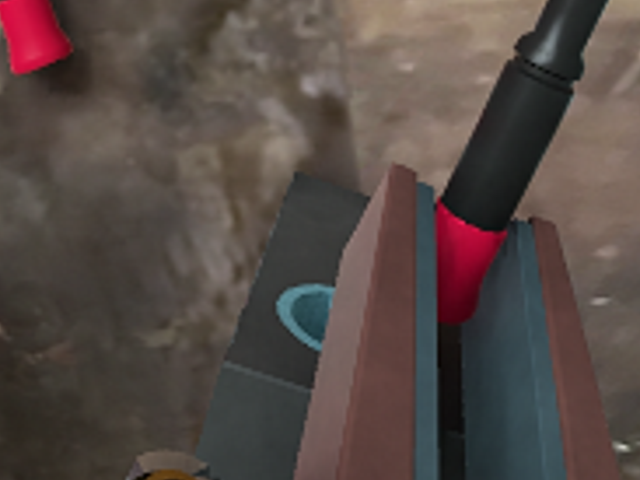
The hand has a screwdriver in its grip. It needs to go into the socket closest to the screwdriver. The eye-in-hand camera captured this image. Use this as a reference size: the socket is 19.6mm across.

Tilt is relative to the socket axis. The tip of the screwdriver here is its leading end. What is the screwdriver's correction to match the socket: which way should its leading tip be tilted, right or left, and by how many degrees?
Right, 4 degrees

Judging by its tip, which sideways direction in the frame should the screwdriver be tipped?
Right

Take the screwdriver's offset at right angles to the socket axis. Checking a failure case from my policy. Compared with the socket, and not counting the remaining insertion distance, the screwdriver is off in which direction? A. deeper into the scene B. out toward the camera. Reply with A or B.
B

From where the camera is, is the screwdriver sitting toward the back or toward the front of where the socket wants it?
front

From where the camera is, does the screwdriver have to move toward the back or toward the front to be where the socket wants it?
back

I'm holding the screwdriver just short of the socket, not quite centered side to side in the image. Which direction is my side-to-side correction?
Leftward.
